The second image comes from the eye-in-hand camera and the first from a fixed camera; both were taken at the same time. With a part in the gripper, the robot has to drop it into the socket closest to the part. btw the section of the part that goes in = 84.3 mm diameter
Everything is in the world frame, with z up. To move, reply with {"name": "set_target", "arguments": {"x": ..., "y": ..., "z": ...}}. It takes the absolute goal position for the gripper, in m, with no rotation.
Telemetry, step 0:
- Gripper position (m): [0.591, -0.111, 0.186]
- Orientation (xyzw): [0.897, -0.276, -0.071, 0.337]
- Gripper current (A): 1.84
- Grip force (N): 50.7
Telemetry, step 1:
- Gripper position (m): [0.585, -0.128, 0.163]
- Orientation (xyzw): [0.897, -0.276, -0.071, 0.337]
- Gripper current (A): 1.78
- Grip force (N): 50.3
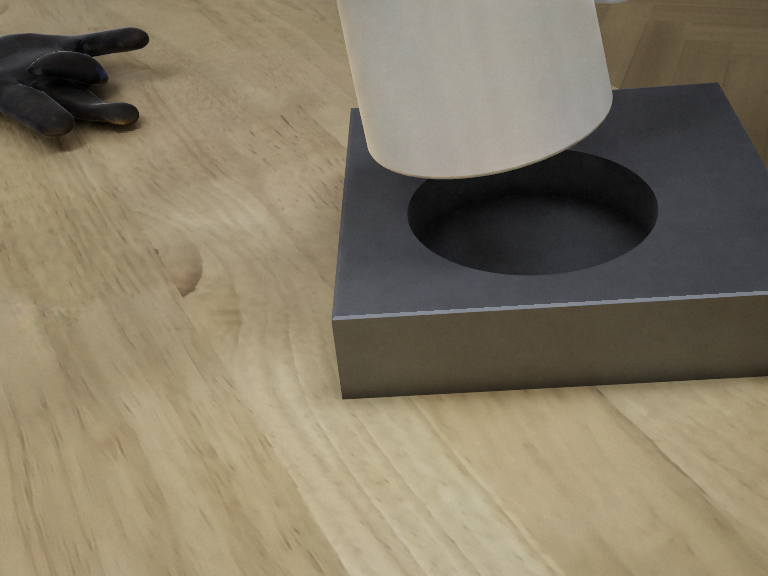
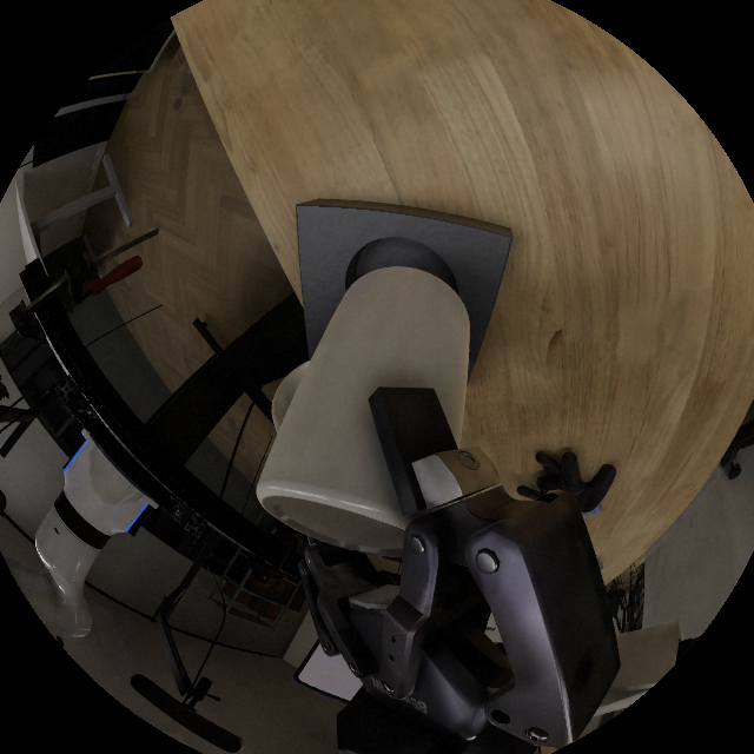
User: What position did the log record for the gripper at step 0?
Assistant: [0.591, -0.111, 0.186]
